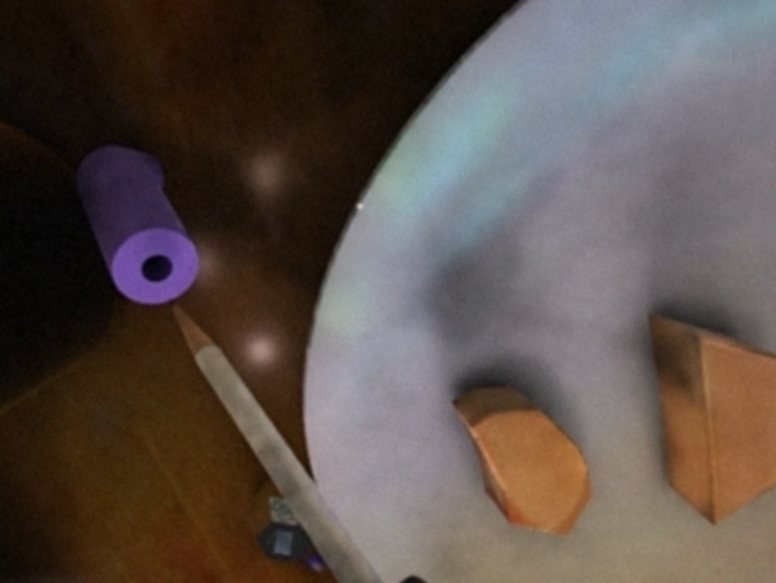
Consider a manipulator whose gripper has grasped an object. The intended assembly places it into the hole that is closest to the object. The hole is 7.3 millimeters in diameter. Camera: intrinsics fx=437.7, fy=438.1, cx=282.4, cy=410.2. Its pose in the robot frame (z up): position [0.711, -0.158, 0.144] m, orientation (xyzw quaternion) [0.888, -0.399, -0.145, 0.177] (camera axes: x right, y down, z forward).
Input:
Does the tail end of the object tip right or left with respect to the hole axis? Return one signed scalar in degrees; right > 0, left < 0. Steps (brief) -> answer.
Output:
Leading end at (170, 300)
50 mm back along its center line: (275, 456)
If it were straight, that would be at (253, 470)
The difference has a component of 26.3 px right
At about 5.42 px/mm, that's 26.3 / 5.42 = 4.9 mm
Its tail end leans asin(4.9 / 50) = 6° that way, so its leading end points left
=> 6
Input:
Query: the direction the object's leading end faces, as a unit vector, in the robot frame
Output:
[-0.06, 0.73, -0.68]
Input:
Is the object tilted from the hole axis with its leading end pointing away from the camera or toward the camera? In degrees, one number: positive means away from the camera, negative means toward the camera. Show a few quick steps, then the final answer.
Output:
If it were straight, the object would be seen about 42° from end-on
It's seen about 41° from end-on
Its tail end leans 42 - 41 = 1° toward the camera, so its leading end points away from the camera
=> 1
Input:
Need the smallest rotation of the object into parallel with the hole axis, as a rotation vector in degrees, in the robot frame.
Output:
[-3, -3, -3]
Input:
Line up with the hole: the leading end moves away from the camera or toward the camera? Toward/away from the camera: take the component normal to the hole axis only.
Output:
toward
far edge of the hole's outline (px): (162, 280)
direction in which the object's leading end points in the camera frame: [-0.52, -0.70, 0.49]
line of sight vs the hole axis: 38°
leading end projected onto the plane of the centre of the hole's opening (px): (164, 288)
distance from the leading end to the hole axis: 6.1 mm
